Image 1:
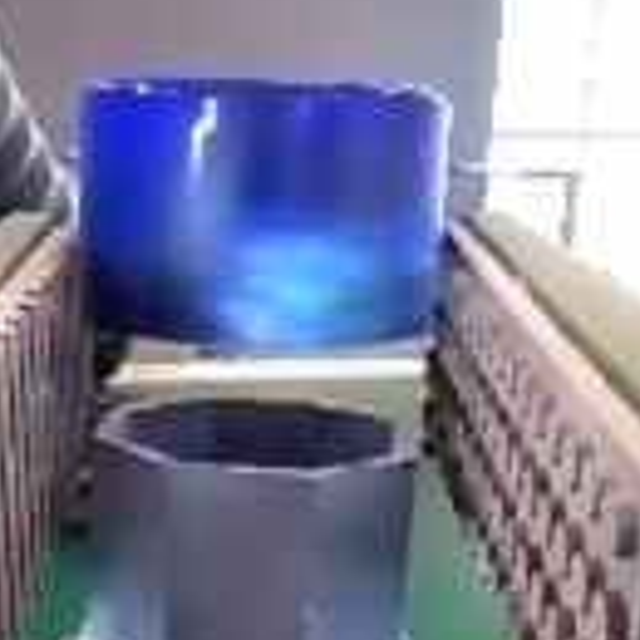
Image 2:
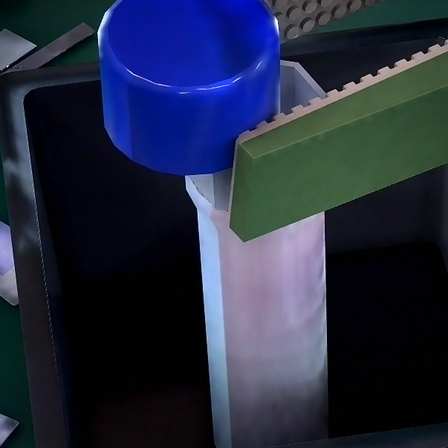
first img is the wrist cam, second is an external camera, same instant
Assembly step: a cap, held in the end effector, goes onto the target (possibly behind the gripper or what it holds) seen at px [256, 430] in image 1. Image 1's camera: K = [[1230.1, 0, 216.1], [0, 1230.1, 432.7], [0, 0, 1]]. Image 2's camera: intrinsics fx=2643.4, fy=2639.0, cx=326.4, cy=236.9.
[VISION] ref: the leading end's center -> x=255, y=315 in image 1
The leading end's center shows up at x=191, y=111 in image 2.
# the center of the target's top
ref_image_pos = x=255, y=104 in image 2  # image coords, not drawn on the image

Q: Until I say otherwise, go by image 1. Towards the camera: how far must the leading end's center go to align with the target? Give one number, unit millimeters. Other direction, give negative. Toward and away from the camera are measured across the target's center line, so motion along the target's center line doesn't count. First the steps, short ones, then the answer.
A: Image 1: leading end at x=255, y=315, target at x=256, y=430
Image 2: leading end at x=191, y=111, target at x=255, y=104
Let g be the gap along the axis, d the offset away from image 1's camera, and s the offset to the right in image 1
s ≈ -0.7 mm
In image 1 it looks 11.1 mm out along the axis: 0.97 g + 0.23 d = 11.1
In image 2 it looks -12.4 mm across the axis (right is positive): -0.84 d - 0.54 s = -12.4
Solving: g = 7.8 mm, d = 15.2 mm
Answer: +15.2
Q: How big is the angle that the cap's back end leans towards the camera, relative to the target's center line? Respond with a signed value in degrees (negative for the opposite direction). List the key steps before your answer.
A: If it were straight, the cap would be seen about 82° from end-on
It's seen about 81° from end-on
Its back end leans 82 - 81 = 1° closer to the camera, so its leading end points farther from the camera
Answer: +1
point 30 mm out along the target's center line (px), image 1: x=275, y=69
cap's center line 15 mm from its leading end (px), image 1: x=260, y=157
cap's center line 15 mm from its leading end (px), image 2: x=189, y=55
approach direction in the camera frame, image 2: [0.01, 0.67, 0.74]
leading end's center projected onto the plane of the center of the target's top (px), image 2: x=193, y=139
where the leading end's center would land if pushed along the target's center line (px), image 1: x=251, y=394
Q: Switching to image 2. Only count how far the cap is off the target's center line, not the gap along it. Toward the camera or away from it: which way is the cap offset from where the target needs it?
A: Toward
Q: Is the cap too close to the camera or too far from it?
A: Too close
